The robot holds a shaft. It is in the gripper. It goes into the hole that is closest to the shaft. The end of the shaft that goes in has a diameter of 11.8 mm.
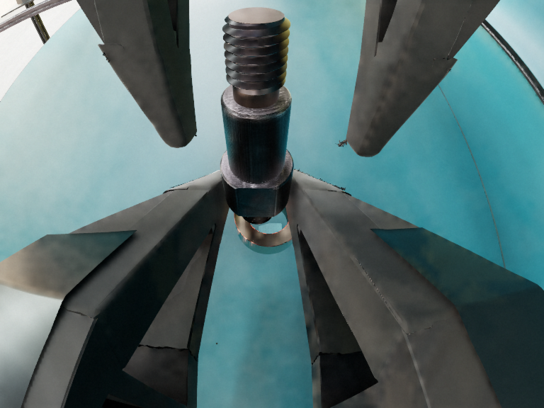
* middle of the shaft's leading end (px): (256, 211)
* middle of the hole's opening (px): (268, 213)
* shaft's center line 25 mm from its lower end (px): (256, 165)
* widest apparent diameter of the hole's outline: 42 px
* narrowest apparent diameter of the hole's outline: 39 px
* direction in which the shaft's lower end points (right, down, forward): [-0.04, 0.52, 0.85]
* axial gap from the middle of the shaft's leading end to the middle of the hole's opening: 0.2 cm
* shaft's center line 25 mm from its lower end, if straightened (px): (256, 173)
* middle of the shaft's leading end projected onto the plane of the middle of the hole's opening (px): (256, 213)

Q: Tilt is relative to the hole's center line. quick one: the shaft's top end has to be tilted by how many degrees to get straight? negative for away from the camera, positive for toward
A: +6°

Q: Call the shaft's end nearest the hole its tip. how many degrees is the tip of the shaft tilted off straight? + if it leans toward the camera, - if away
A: +6°

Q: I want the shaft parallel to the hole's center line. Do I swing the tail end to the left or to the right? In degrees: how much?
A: 1 degree right
